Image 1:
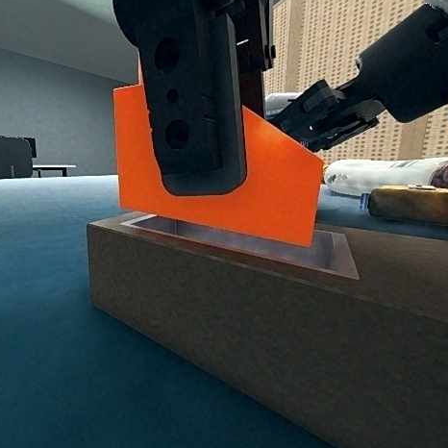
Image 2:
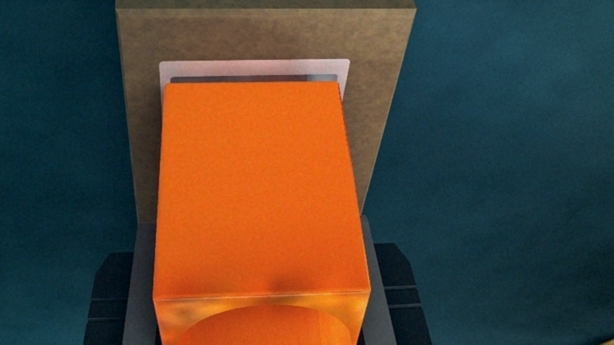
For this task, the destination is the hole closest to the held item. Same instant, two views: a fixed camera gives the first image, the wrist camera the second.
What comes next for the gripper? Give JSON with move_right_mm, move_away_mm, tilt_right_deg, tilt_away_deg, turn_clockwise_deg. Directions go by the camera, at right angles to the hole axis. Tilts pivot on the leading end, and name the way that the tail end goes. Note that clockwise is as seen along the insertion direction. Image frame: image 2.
{"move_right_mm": -0.8, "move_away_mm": 5.4, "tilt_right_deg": 4, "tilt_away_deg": -2, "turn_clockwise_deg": 3}
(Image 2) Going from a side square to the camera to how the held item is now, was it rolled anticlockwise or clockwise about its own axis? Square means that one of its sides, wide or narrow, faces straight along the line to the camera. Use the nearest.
clockwise
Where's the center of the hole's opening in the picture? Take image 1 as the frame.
[224, 228]
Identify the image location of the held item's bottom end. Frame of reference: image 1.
[211, 211]
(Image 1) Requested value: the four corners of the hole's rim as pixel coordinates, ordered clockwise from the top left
[129, 224], [175, 209], [331, 233], [337, 271]
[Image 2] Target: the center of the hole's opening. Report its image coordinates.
[247, 186]
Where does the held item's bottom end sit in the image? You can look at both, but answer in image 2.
[251, 190]
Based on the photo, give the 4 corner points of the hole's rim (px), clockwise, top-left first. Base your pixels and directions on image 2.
[169, 76], [338, 73], [302, 264], [177, 273]
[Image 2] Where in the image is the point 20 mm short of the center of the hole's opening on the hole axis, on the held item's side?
[257, 265]
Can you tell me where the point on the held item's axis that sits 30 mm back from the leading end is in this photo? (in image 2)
[257, 325]
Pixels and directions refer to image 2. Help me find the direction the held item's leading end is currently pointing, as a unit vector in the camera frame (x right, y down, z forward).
[-0.08, -0.78, 0.62]
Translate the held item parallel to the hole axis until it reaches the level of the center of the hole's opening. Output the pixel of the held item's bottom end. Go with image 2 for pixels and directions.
[249, 169]
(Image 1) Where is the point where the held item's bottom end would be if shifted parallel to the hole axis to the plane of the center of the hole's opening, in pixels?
[210, 225]
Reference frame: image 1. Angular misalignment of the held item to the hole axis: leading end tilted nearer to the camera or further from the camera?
further
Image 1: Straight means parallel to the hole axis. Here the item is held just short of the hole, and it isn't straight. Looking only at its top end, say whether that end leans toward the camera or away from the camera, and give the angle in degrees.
Toward the camera, 4.4°
